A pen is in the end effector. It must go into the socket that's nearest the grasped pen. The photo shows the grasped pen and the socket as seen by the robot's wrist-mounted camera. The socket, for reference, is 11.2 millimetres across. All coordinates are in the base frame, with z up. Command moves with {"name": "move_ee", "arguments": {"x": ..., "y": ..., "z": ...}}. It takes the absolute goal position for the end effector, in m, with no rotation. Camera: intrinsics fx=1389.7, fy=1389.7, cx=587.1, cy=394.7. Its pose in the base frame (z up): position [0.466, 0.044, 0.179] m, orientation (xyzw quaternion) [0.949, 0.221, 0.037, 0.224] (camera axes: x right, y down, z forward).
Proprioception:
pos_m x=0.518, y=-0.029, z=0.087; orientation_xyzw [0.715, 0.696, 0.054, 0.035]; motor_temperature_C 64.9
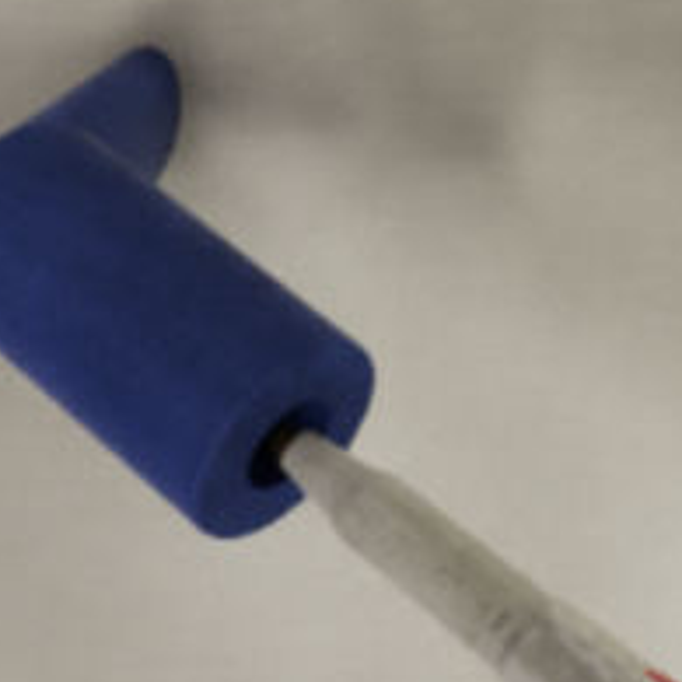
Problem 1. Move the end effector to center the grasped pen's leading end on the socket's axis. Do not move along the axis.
{"name": "move_ee", "arguments": {"x": 0.520, "y": -0.032, "z": 0.083}}
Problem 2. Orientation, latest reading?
[0.715, 0.696, 0.054, 0.035]
